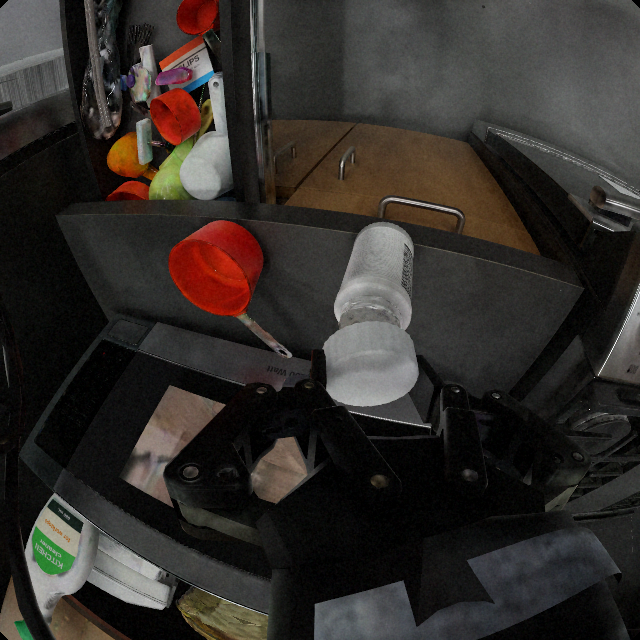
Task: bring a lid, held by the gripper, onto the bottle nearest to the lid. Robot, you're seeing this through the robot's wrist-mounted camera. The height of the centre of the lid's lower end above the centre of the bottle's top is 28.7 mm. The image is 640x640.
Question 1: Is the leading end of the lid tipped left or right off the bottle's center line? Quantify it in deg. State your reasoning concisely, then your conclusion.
Leading end at (367, 354)
10 mm back along its center line: (369, 368)
If it were straight, that would be at (364, 368)
The difference has a component of 4.6 px right
At about 1.88 px/mm, that's 4.6 / 1.88 = 2.4 mm
Its tail end leans asin(2.4 / 10) = 14° that way, so its leading end points left
So: 14° left
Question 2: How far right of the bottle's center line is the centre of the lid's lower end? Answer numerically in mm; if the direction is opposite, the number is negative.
2.1
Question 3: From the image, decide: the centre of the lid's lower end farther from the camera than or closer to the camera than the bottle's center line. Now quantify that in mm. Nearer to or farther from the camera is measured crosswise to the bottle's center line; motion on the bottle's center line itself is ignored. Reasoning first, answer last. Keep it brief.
Leading end at (367, 354), bottle at (368, 329)
Gap along the axis ≈ 28.7 mm
Pushed straight on, it lands at (374, 317)
Its miss has a component of 13.1 px closer to the camera
Scale that way ≈ 1.11 px/mm
Offset = 13.1 / 1.11 = 11.8 mm
So: 11.8 mm closer
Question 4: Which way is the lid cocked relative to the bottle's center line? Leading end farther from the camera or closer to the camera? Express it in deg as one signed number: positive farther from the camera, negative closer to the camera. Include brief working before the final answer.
Leading end at (367, 354)
10 mm back along its center line: (369, 368)
If it were straight, that would be at (364, 368)
The difference has a component of 0.4 px closer to the camera
At about 1.1 px/mm, that's 0.4 / 1.1 = 0.4 mm
Its tail end leans asin(0.4 / 10) = 2° that way, so its leading end points farther from the camera
So: 2
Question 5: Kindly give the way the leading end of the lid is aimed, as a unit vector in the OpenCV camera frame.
[0.01, -0.70, 0.72]
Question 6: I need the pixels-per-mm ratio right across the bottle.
1.6
